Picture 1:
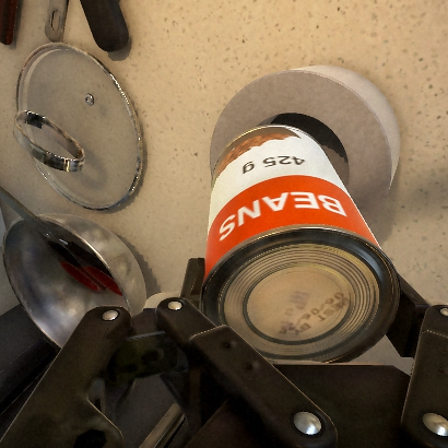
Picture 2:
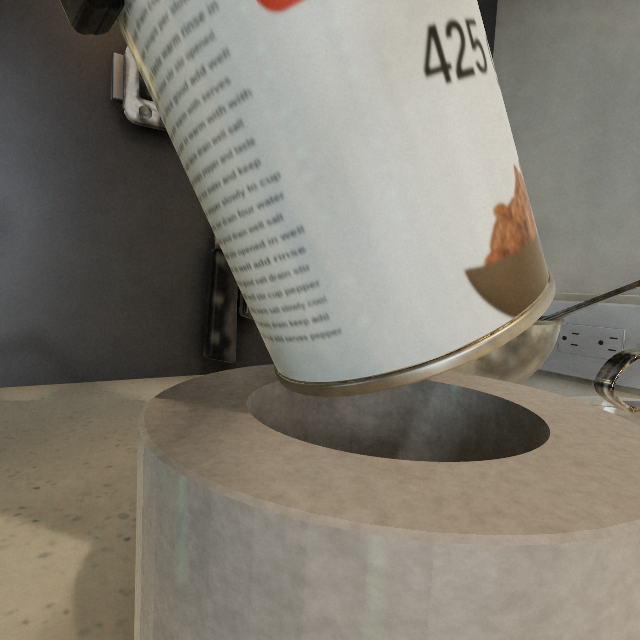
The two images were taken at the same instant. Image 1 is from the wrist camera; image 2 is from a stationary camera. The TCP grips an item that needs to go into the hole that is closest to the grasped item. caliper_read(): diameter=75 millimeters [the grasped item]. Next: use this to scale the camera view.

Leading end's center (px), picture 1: (271, 183)
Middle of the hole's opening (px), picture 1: (290, 172)
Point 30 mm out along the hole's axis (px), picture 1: (274, 185)
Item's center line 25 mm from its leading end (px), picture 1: (275, 202)
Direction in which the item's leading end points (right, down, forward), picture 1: [-0.01, -0.55, 0.84]
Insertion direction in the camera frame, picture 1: [0.44, -0.41, 0.80]
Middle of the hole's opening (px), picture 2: (390, 404)
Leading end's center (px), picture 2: (403, 321)
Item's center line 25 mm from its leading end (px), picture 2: (372, 235)
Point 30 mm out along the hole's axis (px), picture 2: (397, 291)
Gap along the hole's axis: 21.9 mm
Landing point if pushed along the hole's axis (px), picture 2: (398, 399)
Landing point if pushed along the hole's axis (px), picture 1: (282, 174)

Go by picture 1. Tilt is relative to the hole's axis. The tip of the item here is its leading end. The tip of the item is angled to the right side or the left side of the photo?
It is angled to the left side.

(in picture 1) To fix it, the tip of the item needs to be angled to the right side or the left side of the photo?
It needs to be angled to the right side.

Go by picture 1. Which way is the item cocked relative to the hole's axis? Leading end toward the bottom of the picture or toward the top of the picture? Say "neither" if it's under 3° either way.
Up

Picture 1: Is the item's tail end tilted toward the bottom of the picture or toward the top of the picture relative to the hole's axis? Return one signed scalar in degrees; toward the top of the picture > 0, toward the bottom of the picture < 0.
-6

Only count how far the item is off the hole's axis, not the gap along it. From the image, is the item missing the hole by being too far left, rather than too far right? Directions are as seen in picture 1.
Yes

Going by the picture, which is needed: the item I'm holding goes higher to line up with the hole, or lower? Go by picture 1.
higher

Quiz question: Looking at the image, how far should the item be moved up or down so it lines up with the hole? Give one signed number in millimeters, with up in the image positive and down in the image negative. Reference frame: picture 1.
+2.1 mm

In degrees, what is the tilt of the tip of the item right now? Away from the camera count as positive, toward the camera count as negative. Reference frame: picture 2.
+16°

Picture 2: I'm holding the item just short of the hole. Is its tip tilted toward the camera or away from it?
Away from the camera.

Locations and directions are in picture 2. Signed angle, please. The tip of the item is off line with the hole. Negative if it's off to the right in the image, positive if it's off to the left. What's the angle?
-22°

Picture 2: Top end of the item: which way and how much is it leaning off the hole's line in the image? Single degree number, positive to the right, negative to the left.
-22°
